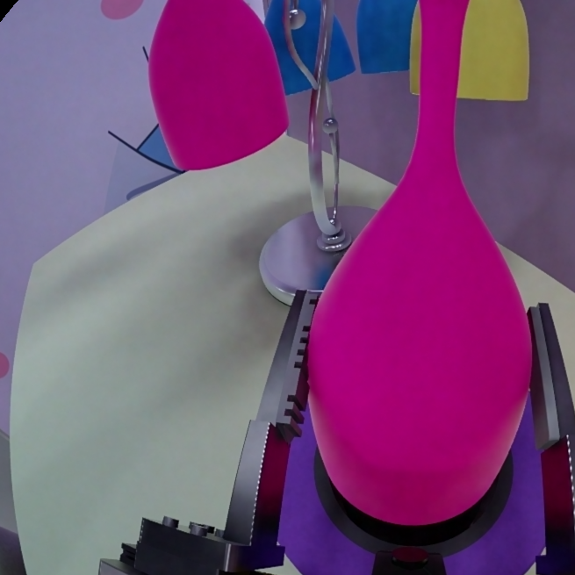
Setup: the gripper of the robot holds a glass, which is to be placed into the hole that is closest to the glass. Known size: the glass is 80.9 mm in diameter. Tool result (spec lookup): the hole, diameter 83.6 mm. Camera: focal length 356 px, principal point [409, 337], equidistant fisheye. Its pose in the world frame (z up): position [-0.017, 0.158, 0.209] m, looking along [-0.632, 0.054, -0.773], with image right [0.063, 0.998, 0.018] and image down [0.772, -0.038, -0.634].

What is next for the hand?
Swing the glass's rear end 7.1 deg closer to the camera, pivoting on its leading end. Shift the glass 2 mm right and 5 mm closer to the camera. Then guide it straight in.
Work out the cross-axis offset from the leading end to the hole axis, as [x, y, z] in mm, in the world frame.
[4.8, 1.0, 0.0]
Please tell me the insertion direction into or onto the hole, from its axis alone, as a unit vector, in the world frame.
[0.00, 0.00, -1.00]
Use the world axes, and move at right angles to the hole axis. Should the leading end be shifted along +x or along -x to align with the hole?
+x
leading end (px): [412, 439]
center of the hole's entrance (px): [414, 461]
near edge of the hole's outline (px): [407, 546]
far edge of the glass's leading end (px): [417, 371]
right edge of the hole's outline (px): [499, 465]
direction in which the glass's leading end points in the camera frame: [-0.03, 0.72, 0.69]
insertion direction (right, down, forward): [-0.02, 0.63, 0.77]
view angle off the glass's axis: 30.0 deg
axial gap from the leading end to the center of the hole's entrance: 16 mm
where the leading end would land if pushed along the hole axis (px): [411, 452]
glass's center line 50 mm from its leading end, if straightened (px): [416, 379]
